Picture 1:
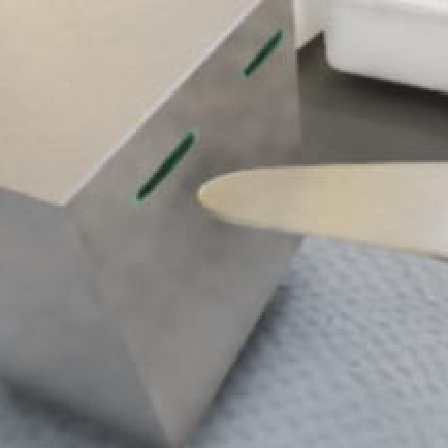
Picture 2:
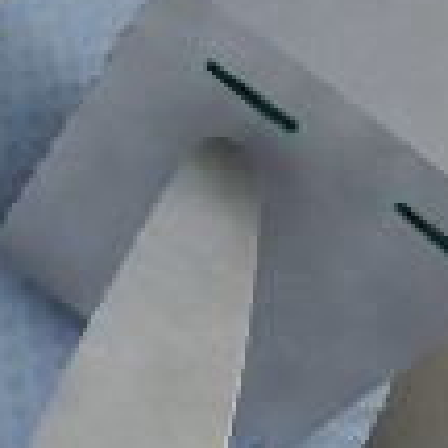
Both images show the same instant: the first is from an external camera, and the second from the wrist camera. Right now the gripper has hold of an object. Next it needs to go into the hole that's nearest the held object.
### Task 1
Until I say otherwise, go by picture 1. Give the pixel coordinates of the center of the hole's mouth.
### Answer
(167, 166)

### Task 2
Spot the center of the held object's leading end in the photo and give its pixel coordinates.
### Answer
(198, 193)

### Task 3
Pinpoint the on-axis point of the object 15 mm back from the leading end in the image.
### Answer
(305, 200)

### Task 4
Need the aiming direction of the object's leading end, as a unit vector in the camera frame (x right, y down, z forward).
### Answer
[-0.95, -0.06, 0.32]

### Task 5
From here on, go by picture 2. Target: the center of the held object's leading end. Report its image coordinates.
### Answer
(232, 143)

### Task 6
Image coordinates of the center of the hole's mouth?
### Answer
(251, 97)

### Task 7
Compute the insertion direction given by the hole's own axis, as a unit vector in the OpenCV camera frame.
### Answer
[0.44, -0.74, 0.51]

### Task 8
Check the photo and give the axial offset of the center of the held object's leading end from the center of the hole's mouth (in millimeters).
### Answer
2.6 mm

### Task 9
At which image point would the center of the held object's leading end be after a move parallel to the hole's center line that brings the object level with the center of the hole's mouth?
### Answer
(240, 130)

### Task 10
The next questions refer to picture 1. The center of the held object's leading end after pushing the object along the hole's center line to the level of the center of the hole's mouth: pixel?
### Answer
(181, 188)

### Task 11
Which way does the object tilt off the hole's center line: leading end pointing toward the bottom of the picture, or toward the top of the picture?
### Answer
down

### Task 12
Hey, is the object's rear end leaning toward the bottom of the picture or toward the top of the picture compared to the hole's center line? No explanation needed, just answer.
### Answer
up

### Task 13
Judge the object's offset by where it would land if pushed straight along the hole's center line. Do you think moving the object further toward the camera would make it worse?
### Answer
No

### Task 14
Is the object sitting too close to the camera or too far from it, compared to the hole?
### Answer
Too far

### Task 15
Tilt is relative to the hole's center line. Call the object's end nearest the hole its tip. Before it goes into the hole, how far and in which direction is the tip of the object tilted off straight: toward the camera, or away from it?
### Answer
3° away from the camera

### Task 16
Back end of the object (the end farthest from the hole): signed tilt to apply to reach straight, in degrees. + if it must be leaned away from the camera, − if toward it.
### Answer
3°
